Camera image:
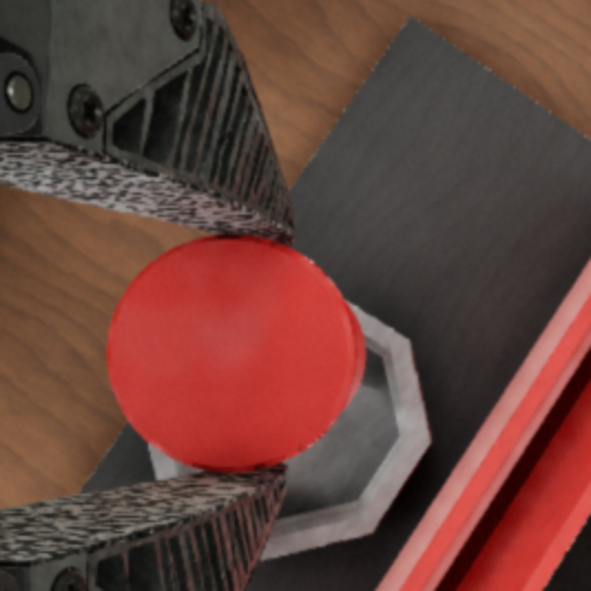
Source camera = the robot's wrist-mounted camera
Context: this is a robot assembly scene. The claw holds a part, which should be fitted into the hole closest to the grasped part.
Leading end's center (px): (282, 354)
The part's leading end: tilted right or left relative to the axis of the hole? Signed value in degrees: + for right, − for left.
7
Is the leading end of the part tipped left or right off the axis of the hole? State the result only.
Right
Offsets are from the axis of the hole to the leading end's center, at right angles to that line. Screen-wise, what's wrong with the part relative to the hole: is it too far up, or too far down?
It's too far up on the screen.
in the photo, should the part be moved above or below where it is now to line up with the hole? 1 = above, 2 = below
2
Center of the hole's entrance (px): (288, 419)
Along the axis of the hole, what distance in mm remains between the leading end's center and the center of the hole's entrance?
Hard to tell from nearly end-on: probably 1 to 27 mm. A look from the side would help.
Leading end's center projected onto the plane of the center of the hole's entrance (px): (289, 354)
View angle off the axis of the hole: 7°
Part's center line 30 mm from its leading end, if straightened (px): (259, 353)
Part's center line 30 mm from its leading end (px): (237, 353)
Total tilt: 7°
